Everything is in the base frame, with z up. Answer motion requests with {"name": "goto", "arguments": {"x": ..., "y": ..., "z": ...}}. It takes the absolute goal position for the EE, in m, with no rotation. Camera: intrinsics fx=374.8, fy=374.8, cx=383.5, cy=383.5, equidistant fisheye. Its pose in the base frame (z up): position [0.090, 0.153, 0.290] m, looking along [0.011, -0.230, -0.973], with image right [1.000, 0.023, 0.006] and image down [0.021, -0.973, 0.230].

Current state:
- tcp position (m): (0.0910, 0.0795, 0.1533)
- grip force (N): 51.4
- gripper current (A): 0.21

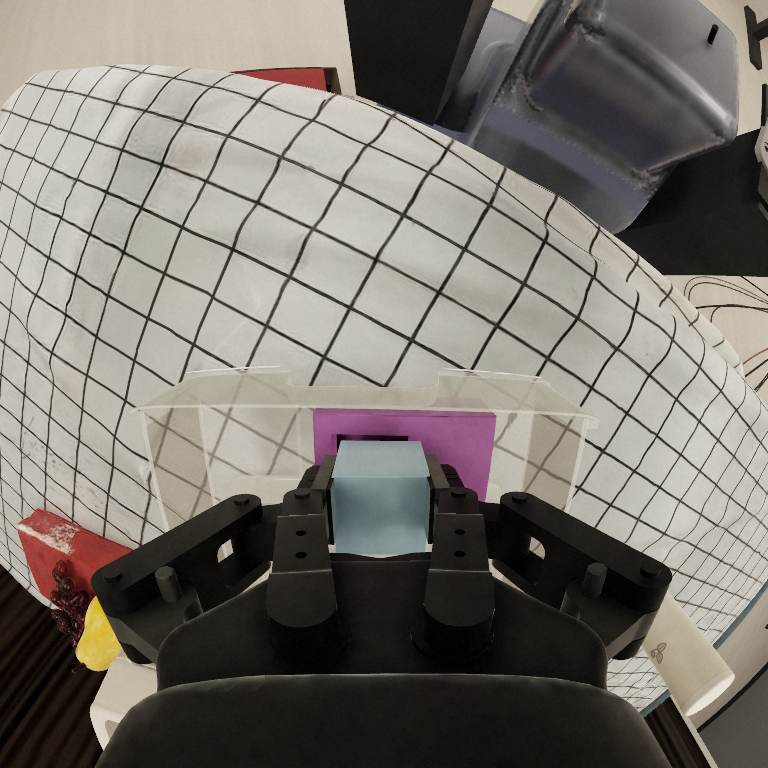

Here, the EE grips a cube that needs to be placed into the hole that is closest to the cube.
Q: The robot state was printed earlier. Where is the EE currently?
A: (0.0910, 0.0795, 0.1533)
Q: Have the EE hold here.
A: {"name": "goto", "arguments": {"x": 0.0910, "y": 0.0795, "z": 0.1533}}
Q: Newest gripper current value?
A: 0.21 A
